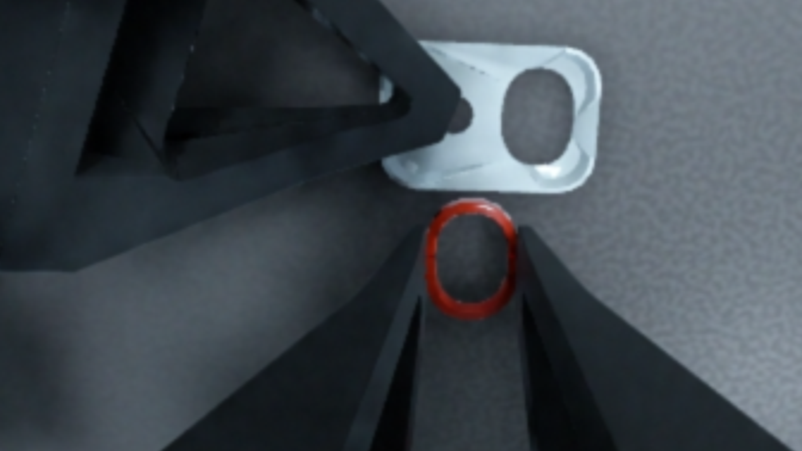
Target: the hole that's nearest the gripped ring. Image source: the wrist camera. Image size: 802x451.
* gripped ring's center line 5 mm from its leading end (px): (471, 264)
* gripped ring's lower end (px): (471, 255)
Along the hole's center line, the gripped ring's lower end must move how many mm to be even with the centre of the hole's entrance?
Can't tell exactly when looking along the axis: roughly 1 to 14 mm. A side view would settle it.
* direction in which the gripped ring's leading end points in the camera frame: [-0.04, -0.15, 0.99]
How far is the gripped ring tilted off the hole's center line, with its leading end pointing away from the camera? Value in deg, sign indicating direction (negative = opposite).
1
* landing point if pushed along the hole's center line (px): (470, 241)
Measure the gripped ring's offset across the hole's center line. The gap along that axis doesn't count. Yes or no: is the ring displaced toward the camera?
No
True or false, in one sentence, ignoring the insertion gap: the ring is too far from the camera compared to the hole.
True, it is too far from the camera.
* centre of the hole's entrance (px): (489, 119)
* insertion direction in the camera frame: [-0.04, -0.17, 0.99]
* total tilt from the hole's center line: 1°
